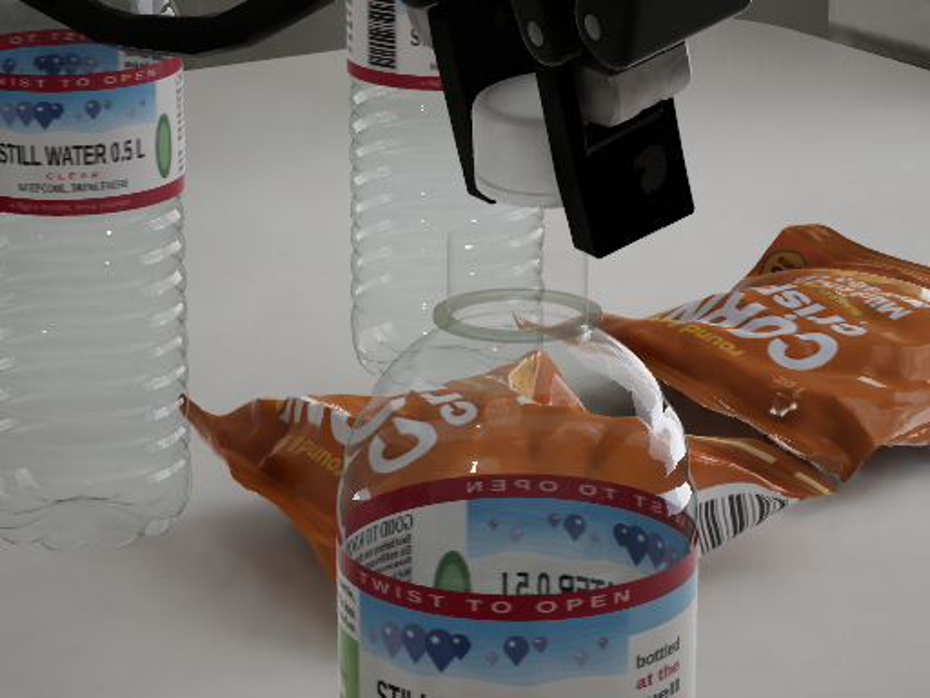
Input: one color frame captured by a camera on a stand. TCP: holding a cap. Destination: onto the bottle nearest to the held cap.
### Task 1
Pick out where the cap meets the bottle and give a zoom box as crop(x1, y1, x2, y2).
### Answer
crop(360, 50, 740, 430)
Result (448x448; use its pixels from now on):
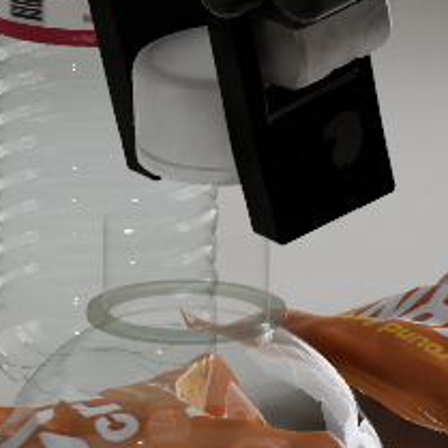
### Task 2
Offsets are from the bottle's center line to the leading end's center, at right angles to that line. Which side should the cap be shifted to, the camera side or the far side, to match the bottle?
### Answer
The camera side, 4.6 mm.
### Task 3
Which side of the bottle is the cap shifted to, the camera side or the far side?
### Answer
The far side, 4.6 mm.
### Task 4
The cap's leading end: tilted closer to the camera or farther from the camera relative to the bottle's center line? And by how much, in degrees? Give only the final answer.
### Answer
7 degrees farther
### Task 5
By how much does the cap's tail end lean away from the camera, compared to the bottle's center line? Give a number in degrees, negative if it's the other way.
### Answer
-7
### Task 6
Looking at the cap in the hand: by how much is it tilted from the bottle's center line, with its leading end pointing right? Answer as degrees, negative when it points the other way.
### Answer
4
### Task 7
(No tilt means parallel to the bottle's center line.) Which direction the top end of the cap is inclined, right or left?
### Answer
It is inclined to the left.
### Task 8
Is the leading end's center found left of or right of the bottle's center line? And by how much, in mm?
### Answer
6.7 mm right
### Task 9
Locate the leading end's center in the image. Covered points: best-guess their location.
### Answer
(232, 148)
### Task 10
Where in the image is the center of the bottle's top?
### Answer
(186, 305)
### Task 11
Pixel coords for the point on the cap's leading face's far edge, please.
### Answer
(231, 113)
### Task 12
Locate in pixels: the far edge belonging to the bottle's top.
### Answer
(187, 277)
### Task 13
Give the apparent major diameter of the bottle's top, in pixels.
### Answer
199
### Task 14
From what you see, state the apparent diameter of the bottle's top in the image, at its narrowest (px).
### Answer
57
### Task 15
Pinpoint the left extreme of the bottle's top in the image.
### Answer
(85, 305)
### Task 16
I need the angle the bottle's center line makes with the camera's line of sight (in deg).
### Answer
73
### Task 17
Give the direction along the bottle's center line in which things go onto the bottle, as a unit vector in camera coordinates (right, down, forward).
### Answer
[0.00, 0.96, 0.30]
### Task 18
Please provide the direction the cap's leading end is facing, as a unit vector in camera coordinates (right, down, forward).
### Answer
[0.07, 0.91, 0.41]
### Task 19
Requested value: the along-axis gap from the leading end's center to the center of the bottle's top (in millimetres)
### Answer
22.8
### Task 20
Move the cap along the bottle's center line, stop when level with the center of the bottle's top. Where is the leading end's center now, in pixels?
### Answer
(232, 297)
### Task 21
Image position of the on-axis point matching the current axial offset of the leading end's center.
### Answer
(186, 156)
